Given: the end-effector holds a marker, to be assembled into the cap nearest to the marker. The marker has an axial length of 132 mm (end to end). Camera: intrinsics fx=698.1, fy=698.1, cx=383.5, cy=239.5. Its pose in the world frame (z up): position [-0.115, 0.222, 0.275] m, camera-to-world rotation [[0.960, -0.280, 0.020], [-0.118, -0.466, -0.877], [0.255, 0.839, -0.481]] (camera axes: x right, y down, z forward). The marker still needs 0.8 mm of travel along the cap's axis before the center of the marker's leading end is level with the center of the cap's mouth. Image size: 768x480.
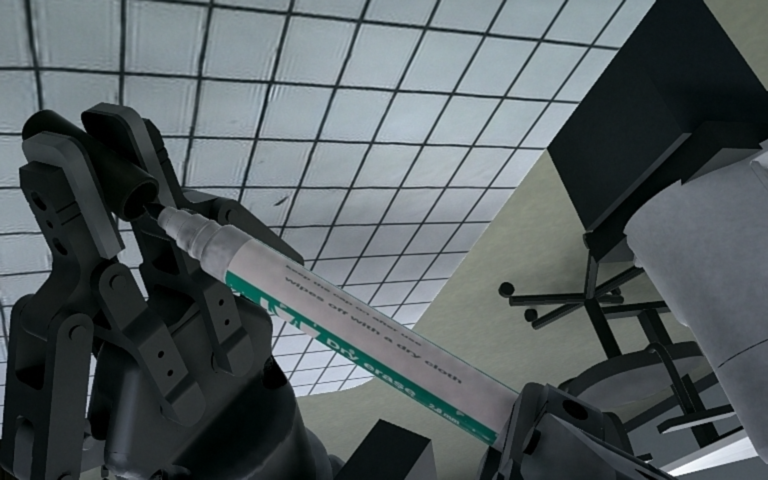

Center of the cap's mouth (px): (140, 200)
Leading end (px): (144, 203)
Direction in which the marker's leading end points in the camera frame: [-0.85, -0.48, 0.22]
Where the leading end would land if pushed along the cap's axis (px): (142, 202)
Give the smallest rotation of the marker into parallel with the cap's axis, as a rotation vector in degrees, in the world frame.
[1, -4, -2]
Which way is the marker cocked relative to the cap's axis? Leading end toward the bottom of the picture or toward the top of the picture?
Down
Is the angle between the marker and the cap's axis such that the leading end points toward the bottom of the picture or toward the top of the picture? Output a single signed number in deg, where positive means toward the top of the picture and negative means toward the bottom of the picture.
-4
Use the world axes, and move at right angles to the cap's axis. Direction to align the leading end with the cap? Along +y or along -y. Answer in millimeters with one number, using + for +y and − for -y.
1.6
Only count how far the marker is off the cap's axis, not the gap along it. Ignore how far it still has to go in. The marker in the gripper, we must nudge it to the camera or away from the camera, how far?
To the camera, 1.6 mm.
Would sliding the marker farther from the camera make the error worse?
Yes
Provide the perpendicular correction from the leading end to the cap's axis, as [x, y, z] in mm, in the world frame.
[0.0, 1.6, 0.3]
